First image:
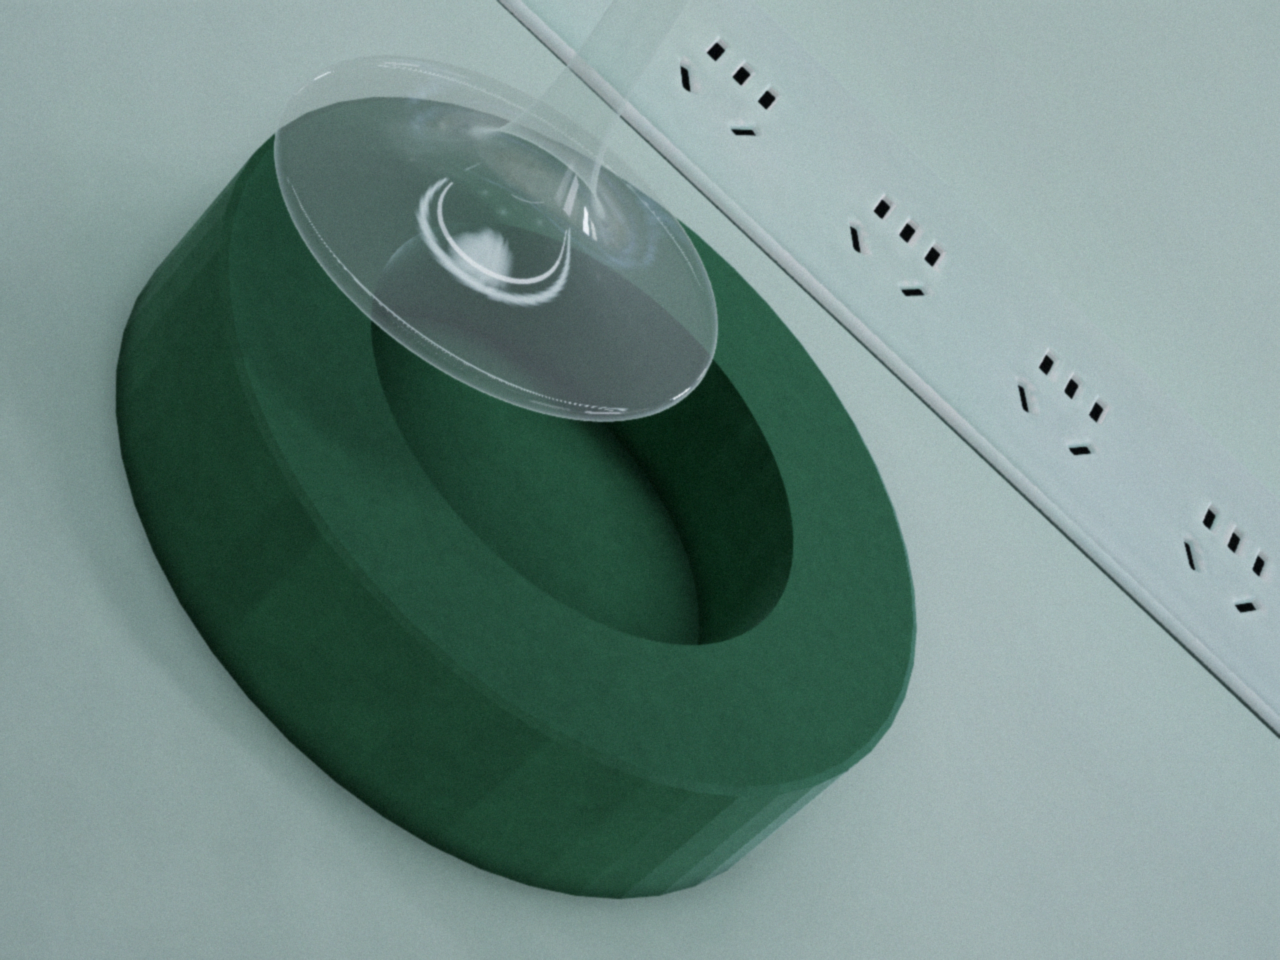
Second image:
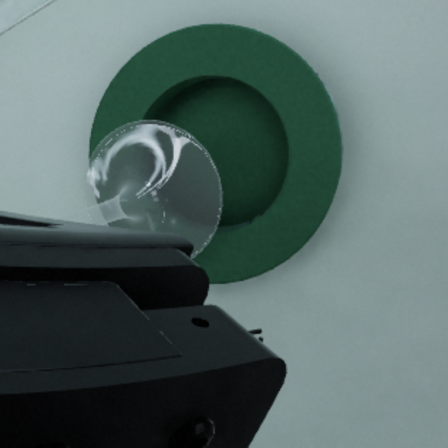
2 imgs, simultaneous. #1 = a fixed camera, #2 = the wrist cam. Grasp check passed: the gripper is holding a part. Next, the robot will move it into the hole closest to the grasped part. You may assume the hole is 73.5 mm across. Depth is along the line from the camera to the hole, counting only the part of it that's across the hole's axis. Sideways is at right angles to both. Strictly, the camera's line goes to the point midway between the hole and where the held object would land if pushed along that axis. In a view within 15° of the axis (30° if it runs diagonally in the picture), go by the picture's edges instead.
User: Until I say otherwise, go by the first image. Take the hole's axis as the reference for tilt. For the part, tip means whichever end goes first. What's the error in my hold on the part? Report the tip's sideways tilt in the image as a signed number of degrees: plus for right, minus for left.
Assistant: 8°
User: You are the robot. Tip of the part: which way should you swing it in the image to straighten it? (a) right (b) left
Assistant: b
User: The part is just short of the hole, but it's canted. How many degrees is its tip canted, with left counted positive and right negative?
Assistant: -8°
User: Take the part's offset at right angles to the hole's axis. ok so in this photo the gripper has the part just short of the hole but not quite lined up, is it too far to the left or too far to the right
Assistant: too far to the left
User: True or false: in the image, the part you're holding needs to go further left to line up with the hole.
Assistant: False
